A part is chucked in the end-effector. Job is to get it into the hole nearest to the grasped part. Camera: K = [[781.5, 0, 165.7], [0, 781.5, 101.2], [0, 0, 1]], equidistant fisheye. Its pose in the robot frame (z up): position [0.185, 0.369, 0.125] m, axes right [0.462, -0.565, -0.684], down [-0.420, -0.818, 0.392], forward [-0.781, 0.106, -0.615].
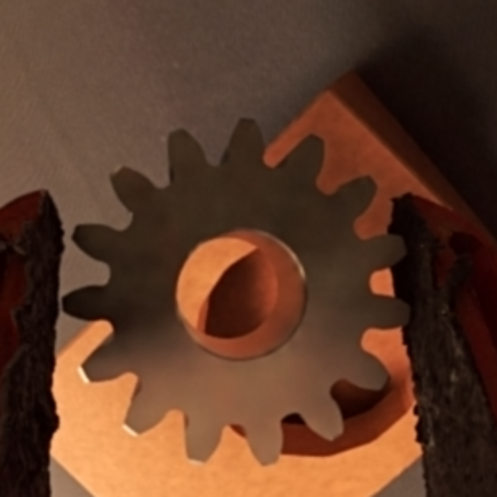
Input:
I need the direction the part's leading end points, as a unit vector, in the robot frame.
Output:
[-0.85, -0.07, -0.53]
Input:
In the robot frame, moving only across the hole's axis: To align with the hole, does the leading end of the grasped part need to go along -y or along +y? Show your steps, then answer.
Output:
Move right ≈ 15.7 mm, along [0.52, -0.70, -0.49]
Move farther from the camera ≈ 14.2 mm, along [-0.51, -0.72, 0.48]
y: 15.7 × -0.7 + 14.2 × -0.72 = -21.2 mm
Answer: -y
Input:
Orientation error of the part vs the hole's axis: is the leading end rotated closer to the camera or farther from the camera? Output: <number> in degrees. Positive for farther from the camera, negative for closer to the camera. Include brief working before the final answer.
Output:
Leading end at (226, 288)
20 mm back along its center line: (237, 293)
If it were straight, that would be at (208, 325)
The difference has a component of 35.6 px closer to the camera
At about 7.65 px/mm, that's 35.6 / 7.65 = 4.7 mm
Its tail end leans asin(4.7 / 20) = 14° that way, so its leading end points farther from the camera
Answer: 14
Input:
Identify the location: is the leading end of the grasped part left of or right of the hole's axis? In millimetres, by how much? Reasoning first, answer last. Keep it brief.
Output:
Leading end at (226, 288), hole at (312, 350)
Gap along the axis ≈ 21.7 mm
Pushed straight in, it lands at (240, 259)
Its miss has a component of 88.2 px left
Scale that way ≈ 5.61 px/mm
Offset = 88.2 / 5.61 = 15.7 mm
Answer: left, 15.7 mm
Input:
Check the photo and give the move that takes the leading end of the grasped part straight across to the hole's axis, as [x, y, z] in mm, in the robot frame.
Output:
[1.0, -21.2, -0.9]
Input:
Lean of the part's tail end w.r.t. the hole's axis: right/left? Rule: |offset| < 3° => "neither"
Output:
right
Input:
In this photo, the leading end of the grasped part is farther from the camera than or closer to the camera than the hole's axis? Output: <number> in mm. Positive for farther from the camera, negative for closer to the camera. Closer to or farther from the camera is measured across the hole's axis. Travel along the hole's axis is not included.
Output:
-14.2
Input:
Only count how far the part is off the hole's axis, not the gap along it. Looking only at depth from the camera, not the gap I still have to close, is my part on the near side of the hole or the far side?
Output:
It's on the near side.
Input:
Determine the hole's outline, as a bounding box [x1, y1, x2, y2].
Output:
[193, 234, 430, 457]
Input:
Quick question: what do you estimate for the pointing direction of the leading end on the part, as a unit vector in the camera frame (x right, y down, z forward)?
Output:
[0.01, 0.21, 0.98]
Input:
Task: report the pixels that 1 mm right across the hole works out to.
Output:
5.5
